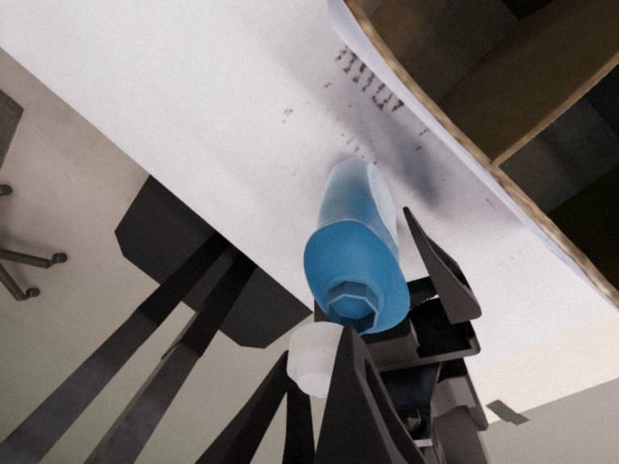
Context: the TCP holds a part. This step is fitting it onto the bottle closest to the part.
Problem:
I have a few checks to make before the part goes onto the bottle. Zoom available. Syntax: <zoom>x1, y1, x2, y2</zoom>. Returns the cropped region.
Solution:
<zoom>240, 260, 410, 430</zoom>
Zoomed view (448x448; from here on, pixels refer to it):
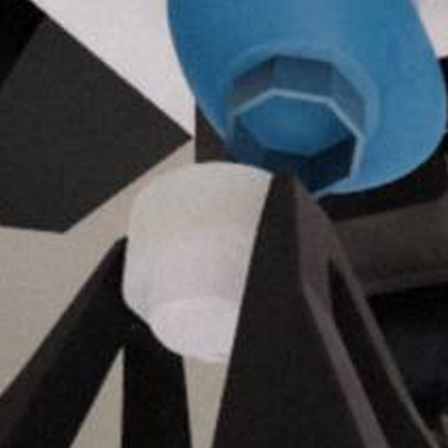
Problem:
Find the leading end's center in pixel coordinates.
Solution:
(217, 219)
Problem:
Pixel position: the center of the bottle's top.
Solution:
(291, 146)
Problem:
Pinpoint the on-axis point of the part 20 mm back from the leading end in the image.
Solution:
(220, 328)
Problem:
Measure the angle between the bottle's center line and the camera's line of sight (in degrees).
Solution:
41°
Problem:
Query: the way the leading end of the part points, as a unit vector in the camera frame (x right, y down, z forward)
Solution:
[0.01, -0.56, 0.83]
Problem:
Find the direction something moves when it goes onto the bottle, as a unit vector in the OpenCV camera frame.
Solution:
[0.18, -0.44, 0.88]
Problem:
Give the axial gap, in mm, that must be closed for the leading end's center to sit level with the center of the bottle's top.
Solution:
8.6 mm
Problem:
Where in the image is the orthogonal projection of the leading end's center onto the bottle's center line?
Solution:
(289, 181)
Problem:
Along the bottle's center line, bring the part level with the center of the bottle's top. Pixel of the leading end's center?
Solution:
(224, 185)
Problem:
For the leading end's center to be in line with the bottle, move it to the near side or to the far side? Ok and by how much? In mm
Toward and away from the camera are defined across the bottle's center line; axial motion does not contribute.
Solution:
Near side, 12.1 mm
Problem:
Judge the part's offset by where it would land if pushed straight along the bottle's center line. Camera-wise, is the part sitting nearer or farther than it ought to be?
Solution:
farther
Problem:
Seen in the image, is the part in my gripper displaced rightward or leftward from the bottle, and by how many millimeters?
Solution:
Leftward, 11.5 mm
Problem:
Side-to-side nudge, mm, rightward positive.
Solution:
11.5 mm
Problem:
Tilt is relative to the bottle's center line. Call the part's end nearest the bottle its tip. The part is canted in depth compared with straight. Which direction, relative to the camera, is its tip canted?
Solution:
Toward the camera
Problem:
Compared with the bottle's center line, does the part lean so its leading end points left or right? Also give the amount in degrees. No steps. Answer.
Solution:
Left, 10°
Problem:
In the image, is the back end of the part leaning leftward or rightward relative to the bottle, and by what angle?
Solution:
Rightward, 10°
